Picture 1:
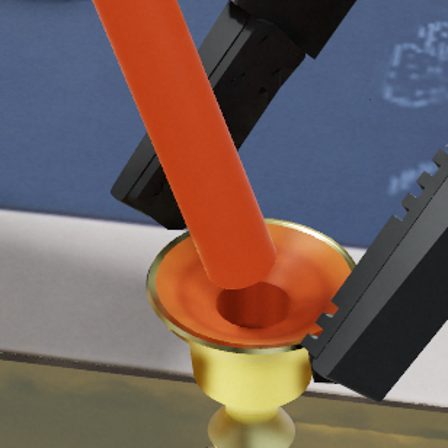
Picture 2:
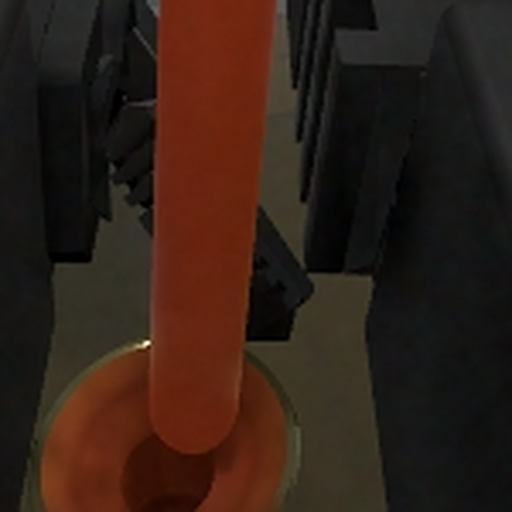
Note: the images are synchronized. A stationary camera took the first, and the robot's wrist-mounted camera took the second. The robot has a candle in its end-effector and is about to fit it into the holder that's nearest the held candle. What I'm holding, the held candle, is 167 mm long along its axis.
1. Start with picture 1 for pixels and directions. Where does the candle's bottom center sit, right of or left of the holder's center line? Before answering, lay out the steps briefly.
Bottom at [244, 268], holder at [254, 280]
Gap along the axis ≈ 5.0 mm
Pushed straight in, it lands at [243, 293]
Its miss has a component of 10.4 px left
Scale that way ≈ 6.23 px/mm
Offset = 10.4 / 6.23 = 1.7 mm
=> Left
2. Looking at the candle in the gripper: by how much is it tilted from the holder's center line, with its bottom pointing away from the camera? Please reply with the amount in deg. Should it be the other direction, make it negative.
-2
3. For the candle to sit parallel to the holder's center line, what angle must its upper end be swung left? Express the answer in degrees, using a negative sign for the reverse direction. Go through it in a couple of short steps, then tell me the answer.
Bottom at [244, 268]
30 mm back along its center line: [181, 114]
If it were straight, that would be at [246, 109]
The difference has a component of 65.2 px left
At about 6.66 px/mm, that's 65.2 / 6.66 = 9.8 mm
Its upper end leans asin(9.8 / 30) = 19° that way, so its bottom points right
=> -19
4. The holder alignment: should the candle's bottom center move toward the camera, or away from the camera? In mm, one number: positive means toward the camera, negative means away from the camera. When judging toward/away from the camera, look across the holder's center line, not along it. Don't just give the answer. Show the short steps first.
Picture 1: bottom at [244, 268], holder at [254, 280]
Picture 2: bottom at [193, 405], holder at [165, 439]
Let g be the gap along the axis, d the offset away from picture 1's camera, and s the offset to the right in picture 1
s ≈ -1.7 mm
In picture 1 it looks 1.8 mm out along the axis: 0.79 g + 0.62 d = 1.8
In picture 2 it looks 3.8 mm across the axis (right is positive): -0.97 d - 0.24 s = 3.8
Solving: g = 5.0 mm, d = -3.5 mm
=> -3.5
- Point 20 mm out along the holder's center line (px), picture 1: [256, 179]
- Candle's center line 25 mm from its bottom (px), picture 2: [201, 282]
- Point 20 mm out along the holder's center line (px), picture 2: [158, 299]
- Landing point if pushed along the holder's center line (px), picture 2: [195, 439]
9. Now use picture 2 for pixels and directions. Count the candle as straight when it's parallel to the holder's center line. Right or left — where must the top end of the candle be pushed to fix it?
It must be pushed to the left.
